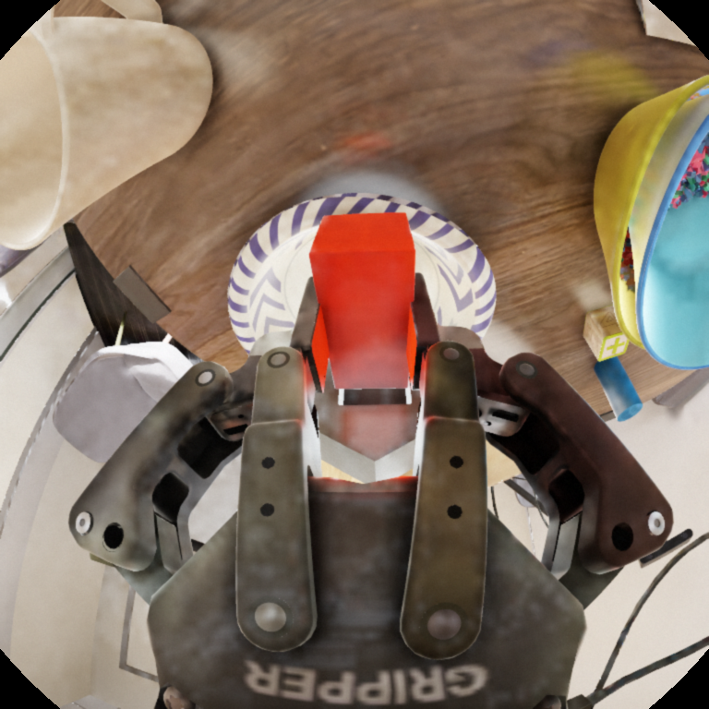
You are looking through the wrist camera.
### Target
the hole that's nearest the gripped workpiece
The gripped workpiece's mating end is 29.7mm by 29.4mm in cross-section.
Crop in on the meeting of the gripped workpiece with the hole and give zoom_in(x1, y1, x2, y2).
zoom_in(260, 160, 530, 430)
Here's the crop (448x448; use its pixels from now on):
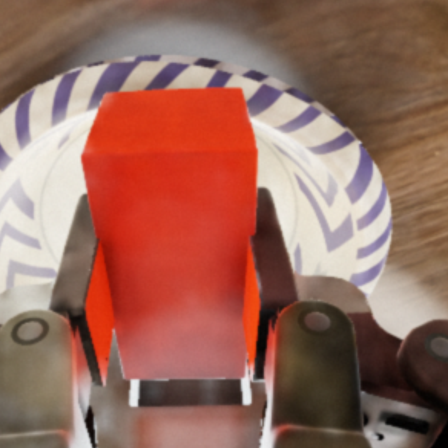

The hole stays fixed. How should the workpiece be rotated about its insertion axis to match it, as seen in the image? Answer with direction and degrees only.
counterclockwise 2 degrees

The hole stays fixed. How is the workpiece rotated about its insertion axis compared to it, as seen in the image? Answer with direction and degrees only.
clockwise 2 degrees

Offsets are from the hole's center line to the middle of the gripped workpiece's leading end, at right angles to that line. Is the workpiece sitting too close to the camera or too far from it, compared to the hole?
Too far

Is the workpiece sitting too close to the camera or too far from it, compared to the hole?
Too far

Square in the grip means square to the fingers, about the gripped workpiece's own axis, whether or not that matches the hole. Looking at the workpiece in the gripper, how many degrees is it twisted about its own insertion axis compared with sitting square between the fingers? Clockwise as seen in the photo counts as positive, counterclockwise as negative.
2°

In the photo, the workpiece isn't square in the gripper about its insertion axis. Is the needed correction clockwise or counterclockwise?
Counterclockwise

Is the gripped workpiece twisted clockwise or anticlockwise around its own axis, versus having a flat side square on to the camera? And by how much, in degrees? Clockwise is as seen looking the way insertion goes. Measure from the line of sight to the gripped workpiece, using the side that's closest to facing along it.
clockwise, 4°

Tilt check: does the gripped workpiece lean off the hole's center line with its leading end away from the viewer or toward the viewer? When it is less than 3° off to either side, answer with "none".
none
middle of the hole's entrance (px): (189, 358)
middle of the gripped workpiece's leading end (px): (184, 336)
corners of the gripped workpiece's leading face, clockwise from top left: (132, 298), (239, 296), (245, 380), (121, 381)
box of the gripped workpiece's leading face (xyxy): [121, 296, 245, 381]
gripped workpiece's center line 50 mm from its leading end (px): (173, 161)
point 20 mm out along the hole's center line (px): (187, 304)
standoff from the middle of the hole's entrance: 6 mm
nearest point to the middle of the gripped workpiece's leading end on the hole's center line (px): (188, 343)
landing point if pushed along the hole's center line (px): (185, 350)
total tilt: 1°
